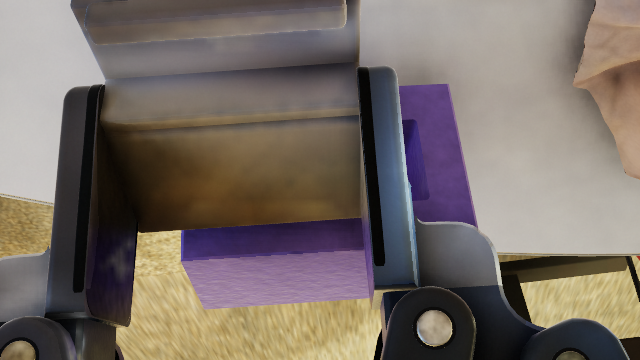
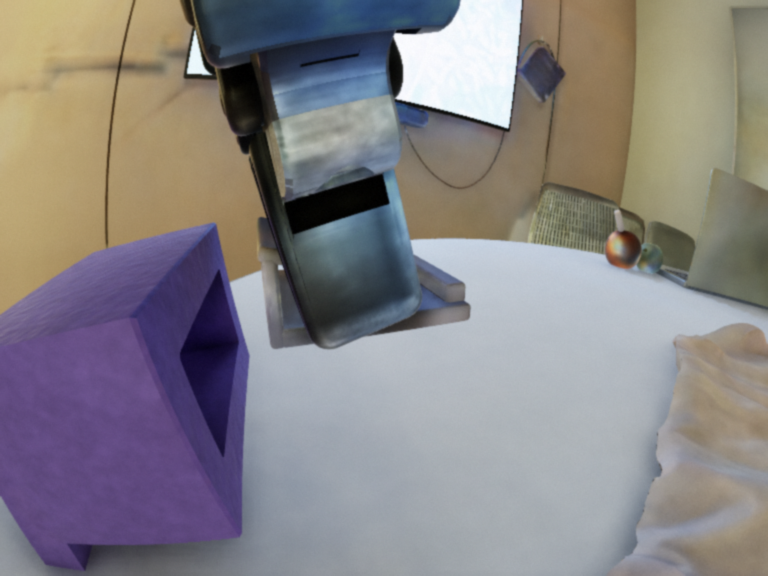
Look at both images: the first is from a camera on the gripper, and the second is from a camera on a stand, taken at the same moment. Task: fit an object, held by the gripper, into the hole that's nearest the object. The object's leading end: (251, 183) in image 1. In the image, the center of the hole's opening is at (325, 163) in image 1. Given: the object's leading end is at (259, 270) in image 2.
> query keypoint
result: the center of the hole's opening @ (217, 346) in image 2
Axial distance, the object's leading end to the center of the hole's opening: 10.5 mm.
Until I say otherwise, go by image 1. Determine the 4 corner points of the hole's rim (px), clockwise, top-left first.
(224, 128), (416, 119), (430, 199), (225, 212)
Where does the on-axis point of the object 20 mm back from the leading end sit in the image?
(236, 121)
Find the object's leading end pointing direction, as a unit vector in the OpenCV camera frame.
[0.04, 0.54, 0.84]
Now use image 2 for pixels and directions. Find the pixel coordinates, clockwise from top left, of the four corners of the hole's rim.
(219, 268), (239, 341), (223, 459), (178, 355)
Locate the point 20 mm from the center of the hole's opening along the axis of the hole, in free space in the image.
(313, 327)
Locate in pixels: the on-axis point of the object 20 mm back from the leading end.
(344, 262)
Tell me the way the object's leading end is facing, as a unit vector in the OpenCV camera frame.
[-0.95, 0.11, -0.30]
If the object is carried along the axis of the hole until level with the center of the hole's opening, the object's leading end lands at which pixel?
(216, 279)
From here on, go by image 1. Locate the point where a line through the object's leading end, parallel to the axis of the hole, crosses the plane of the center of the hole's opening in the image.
(254, 205)
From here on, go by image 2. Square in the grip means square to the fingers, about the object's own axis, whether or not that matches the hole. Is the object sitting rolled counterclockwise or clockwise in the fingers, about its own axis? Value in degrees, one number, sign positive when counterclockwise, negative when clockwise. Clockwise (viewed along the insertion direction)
+1
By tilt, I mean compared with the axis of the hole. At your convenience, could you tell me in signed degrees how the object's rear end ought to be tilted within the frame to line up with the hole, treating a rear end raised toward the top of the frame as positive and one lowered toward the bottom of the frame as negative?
+5°
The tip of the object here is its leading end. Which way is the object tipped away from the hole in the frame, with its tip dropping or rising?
rising
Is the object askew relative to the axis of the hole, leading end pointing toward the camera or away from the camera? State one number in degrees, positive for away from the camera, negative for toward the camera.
-6
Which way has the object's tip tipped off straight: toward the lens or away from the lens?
Toward the lens, by 6°.
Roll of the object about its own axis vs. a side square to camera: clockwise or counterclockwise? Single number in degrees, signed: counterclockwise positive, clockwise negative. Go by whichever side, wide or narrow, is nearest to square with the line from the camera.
+15
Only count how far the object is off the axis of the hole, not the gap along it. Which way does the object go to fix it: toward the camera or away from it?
Toward the camera, 11.5 mm.
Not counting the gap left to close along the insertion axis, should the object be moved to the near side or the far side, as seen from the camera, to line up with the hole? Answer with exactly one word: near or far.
near
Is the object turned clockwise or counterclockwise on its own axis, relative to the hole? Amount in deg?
1 degree clockwise
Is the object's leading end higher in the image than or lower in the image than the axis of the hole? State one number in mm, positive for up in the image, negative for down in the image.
+14.0
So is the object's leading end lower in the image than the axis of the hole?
no
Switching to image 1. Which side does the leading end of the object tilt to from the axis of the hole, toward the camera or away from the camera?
toward
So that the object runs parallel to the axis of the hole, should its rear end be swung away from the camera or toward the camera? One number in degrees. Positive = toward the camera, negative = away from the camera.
+6
